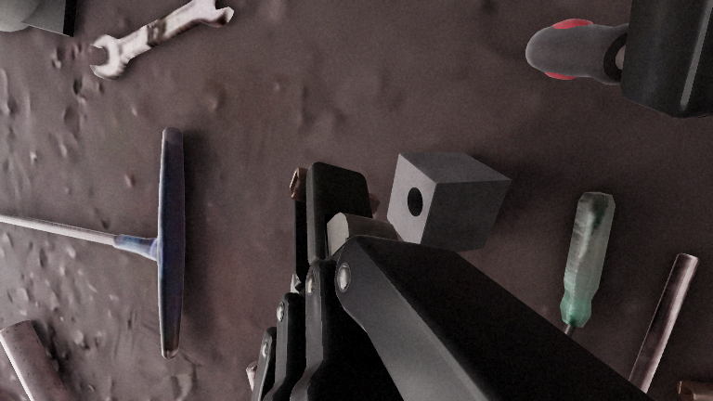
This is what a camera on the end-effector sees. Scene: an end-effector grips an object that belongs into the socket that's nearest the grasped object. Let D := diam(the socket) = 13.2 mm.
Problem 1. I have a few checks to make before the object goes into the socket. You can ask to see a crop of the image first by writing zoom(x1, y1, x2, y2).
zoom(230, 80, 470, 320)
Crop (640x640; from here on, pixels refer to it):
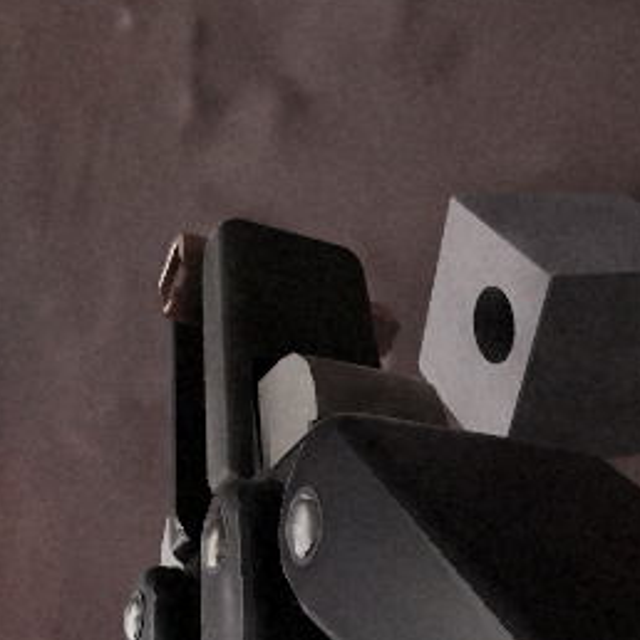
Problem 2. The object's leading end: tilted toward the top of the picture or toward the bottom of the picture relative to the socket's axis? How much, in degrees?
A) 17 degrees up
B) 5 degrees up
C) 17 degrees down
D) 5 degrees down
C
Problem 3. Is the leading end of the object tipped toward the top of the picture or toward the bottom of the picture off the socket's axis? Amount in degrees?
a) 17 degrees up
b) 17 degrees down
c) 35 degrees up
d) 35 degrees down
b
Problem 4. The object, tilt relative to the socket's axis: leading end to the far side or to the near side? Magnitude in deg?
far side, 6 degrees
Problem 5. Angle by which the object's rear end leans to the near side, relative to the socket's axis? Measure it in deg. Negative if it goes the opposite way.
6
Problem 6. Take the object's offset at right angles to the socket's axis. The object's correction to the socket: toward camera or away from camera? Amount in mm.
Away from camera, 5.4 mm.
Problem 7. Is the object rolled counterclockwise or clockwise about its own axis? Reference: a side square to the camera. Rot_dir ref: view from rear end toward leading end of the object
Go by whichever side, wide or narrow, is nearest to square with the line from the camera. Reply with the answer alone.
clockwise
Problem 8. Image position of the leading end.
(387, 332)
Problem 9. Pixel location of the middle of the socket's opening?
(493, 325)
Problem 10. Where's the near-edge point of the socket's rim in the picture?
(514, 323)
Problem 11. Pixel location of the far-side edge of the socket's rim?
(473, 326)
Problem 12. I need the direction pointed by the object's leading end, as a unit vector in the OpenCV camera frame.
[0.88, 0.24, 0.41]
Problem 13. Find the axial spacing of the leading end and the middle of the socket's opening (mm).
21.4 mm
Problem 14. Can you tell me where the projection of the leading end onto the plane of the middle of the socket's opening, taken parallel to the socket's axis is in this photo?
(510, 324)
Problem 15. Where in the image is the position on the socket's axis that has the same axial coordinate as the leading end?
(374, 333)
